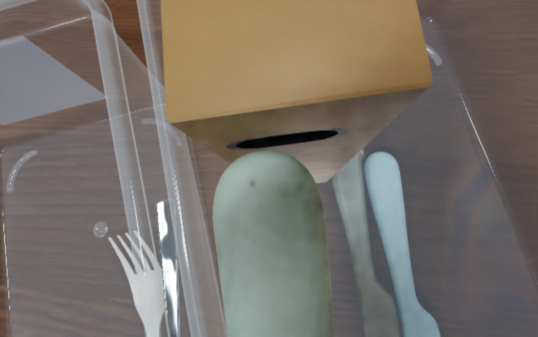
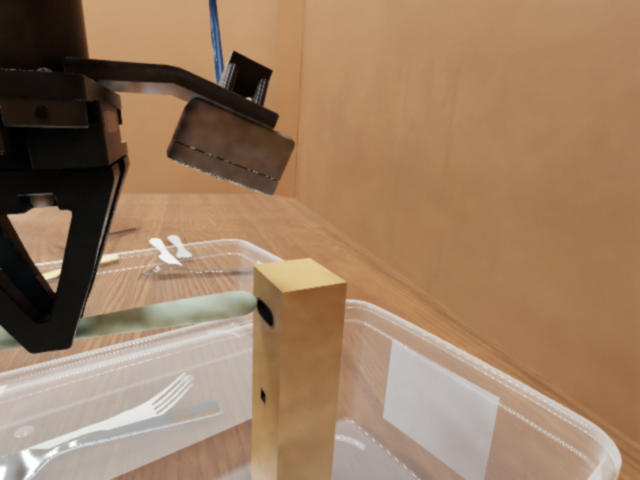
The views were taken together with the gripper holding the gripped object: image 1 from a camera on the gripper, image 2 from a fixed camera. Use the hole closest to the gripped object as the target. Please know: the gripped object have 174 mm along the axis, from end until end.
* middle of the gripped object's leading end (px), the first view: (260, 151)
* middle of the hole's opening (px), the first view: (286, 140)
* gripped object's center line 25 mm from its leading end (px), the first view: (273, 276)
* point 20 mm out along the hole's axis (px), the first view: (297, 229)
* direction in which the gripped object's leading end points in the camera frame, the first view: [-0.11, -0.98, 0.16]
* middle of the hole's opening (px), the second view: (264, 312)
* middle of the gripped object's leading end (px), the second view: (255, 300)
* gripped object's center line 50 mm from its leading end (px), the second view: (154, 316)
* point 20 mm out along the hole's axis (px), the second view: (227, 319)
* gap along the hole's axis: 3.0 mm
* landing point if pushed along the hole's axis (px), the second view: (261, 299)
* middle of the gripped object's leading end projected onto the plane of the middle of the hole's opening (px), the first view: (258, 137)
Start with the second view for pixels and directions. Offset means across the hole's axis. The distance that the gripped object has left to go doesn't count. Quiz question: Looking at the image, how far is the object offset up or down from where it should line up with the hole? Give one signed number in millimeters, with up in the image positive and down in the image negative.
+7.0 mm
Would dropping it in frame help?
Yes
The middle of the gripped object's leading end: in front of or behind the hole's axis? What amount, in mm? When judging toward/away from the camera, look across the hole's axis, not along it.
behind, 2.8 mm
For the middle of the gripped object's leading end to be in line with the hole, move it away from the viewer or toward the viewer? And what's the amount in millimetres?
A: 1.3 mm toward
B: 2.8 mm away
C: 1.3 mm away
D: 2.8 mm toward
D
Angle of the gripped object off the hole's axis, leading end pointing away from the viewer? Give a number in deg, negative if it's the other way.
1
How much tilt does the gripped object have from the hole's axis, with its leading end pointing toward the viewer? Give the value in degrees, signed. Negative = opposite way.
-1
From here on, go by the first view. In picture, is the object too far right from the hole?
No
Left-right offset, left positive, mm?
5.9 mm
